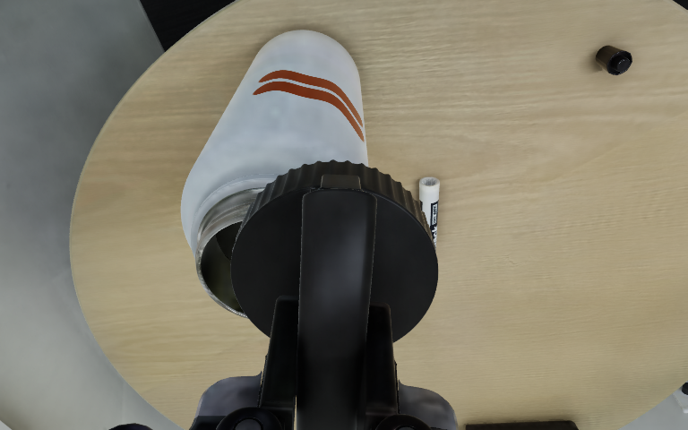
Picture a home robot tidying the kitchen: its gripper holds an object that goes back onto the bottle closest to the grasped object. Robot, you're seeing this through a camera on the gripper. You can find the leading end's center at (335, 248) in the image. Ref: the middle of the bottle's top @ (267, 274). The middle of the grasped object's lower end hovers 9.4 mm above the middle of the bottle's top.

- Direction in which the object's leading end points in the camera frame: [0.01, -0.44, 0.90]
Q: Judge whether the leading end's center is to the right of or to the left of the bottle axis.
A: Right
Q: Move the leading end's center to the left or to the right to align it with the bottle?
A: Left
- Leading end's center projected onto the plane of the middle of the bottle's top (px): (336, 233)
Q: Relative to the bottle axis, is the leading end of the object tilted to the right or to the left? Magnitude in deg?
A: Right, 1.9 deg
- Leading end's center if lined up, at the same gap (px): (263, 290)
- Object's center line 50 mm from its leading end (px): (331, 343)
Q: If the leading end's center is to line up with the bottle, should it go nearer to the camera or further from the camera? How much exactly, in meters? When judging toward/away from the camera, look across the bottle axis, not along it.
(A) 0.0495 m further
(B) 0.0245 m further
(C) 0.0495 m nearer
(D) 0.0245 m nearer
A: B
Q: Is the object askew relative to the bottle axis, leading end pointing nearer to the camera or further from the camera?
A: Further
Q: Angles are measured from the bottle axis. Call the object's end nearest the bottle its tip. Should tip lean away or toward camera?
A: toward
